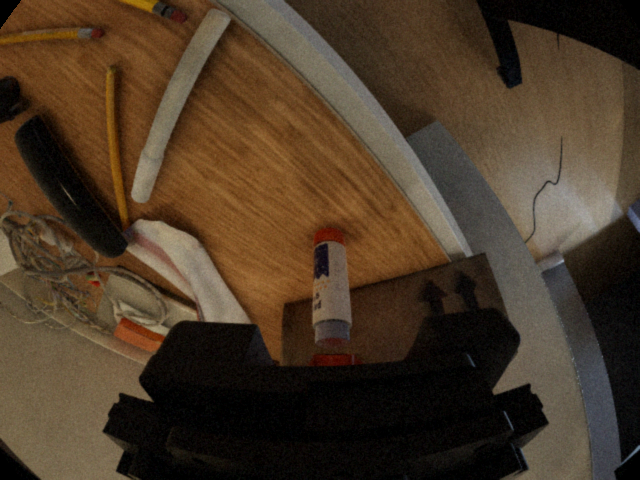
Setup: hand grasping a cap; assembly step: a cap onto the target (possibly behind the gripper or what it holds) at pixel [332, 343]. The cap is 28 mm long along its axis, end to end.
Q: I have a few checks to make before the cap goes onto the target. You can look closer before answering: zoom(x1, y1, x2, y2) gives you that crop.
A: zoom(290, 300, 390, 400)
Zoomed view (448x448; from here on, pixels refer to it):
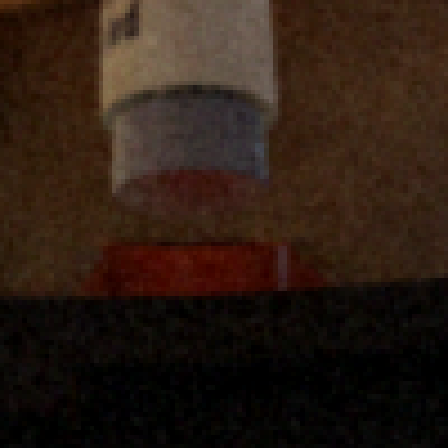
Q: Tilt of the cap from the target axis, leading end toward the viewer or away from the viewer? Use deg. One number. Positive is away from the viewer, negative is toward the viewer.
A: -18
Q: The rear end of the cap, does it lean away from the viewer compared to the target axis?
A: Yes
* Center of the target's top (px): x=191, y=195
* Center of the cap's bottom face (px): x=195, y=244
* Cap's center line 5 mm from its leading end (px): x=196, y=279
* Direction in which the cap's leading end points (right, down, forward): [0.00, -0.92, 0.39]
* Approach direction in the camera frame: [0.01, -0.75, 0.66]
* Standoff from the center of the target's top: 7 mm
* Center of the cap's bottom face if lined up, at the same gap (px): x=192, y=243
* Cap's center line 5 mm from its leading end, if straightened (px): x=196, y=278
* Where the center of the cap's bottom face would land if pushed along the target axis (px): x=195, y=195
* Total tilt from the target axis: 18°
